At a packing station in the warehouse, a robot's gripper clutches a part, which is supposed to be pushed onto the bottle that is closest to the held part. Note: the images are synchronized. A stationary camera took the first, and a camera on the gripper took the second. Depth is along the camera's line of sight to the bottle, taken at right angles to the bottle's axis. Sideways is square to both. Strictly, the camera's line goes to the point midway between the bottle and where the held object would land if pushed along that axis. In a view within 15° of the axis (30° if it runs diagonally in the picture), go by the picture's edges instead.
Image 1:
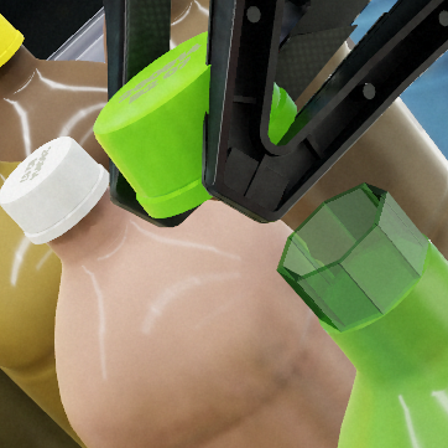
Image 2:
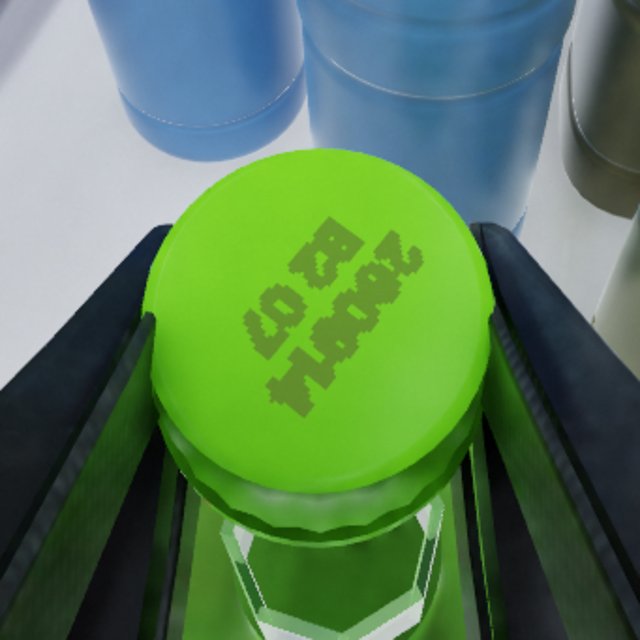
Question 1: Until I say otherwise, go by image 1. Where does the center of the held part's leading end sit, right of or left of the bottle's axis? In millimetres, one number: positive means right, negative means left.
-7
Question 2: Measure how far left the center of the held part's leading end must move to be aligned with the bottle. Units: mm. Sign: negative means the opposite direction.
-7
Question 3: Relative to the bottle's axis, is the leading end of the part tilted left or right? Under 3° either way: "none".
left
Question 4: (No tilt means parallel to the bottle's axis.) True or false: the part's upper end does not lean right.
false
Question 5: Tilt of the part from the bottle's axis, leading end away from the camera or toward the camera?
toward
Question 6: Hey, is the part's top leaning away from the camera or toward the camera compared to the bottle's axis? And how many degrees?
away, 4.2°
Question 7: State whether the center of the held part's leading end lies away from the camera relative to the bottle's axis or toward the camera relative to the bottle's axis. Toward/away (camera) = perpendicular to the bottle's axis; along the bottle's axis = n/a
toward
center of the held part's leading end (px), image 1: (221, 158)
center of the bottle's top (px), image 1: (331, 231)
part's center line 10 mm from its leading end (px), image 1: (188, 114)
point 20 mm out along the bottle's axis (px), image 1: (267, 155)
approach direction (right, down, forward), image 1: [0.57, 0.69, 0.45]
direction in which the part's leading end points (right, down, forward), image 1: [0.54, 0.75, 0.38]
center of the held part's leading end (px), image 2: (321, 364)
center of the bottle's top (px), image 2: (332, 518)
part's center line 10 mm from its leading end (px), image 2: (320, 331)
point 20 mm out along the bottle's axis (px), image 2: (325, 464)
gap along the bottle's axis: 27 mm
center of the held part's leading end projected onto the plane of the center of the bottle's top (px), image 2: (331, 450)
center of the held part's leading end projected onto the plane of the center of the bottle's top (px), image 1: (309, 260)
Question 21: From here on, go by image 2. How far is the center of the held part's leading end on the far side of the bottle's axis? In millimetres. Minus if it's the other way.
7
